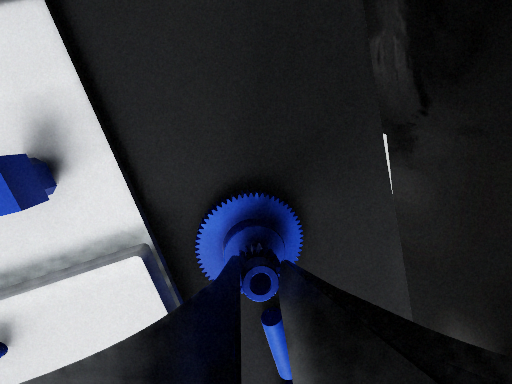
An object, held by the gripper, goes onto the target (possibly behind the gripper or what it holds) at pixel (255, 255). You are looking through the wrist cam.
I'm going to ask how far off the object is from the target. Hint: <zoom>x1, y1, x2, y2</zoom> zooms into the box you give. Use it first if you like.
<zoom>180, 210, 300, 330</zoom>
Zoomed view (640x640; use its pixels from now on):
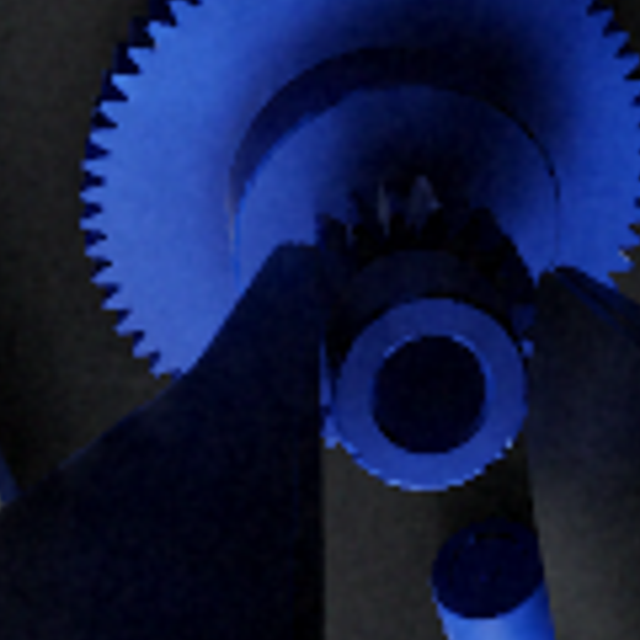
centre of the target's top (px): x=402, y=240
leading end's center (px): x=404, y=294
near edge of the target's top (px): x=347, y=94
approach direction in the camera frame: [-0.20, -0.23, 0.95]
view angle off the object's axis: 21°
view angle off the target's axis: 32°
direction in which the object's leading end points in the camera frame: [-0.10, -0.04, 0.99]
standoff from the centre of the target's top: 7 mm
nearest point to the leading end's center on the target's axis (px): x=417, y=280
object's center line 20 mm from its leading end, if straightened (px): x=455, y=436
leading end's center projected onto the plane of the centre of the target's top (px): x=389, y=254

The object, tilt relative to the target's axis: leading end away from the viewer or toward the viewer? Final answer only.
away

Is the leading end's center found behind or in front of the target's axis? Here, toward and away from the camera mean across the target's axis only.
behind

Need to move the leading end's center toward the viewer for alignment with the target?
yes

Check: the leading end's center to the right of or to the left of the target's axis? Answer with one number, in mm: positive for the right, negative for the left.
-2

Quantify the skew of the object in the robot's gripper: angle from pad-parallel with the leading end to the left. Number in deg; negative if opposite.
0

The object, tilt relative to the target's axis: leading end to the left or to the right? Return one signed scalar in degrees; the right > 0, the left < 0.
1

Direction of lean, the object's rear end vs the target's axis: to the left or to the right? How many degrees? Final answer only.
left, 1°
